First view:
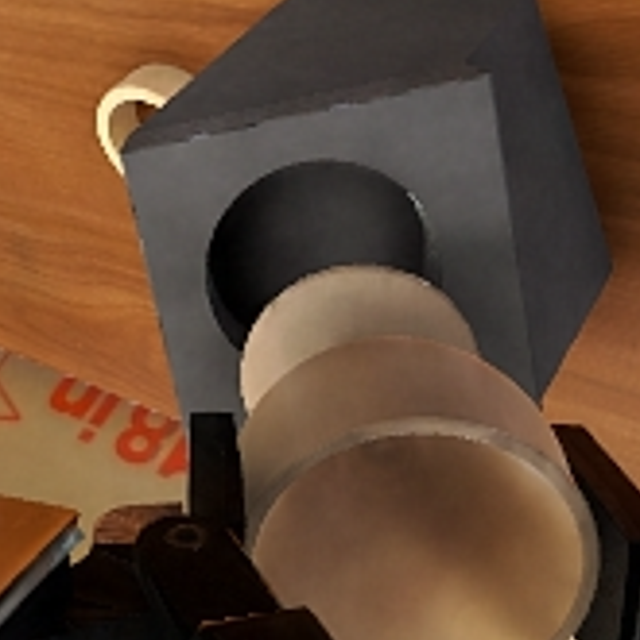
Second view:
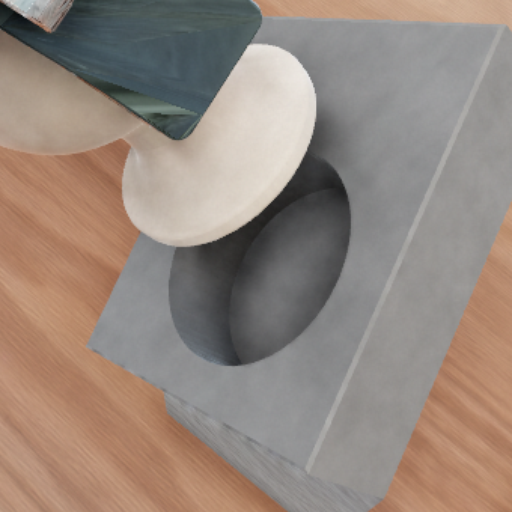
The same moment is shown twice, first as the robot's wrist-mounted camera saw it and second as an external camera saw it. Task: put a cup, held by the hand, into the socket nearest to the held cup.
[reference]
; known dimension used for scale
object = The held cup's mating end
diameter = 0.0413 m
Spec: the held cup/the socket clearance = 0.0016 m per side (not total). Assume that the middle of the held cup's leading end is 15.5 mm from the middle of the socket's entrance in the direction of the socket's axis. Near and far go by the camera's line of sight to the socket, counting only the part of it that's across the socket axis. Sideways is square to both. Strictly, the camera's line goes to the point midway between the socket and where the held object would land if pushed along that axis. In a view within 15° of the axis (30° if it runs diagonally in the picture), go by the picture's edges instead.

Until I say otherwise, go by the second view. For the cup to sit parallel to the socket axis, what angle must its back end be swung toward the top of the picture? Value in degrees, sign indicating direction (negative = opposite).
-7
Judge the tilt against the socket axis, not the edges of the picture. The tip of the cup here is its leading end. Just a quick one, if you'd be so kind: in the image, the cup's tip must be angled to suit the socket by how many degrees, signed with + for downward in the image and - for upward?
-7°
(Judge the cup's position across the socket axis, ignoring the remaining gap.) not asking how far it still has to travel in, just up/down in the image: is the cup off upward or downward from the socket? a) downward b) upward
b
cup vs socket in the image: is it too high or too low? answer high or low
high
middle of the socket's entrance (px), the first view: [323, 275]
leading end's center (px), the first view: [357, 368]
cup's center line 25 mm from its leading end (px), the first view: [377, 442]
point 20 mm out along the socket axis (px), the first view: [333, 306]
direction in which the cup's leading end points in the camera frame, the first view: [0.05, -0.36, 0.93]
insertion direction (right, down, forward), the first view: [0.06, -0.24, 0.97]
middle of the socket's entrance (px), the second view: [253, 252]
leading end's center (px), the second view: [223, 150]
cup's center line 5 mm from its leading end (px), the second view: [206, 134]
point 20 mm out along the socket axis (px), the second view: [180, 210]
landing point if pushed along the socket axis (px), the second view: [275, 186]
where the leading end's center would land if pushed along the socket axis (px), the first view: [347, 340]
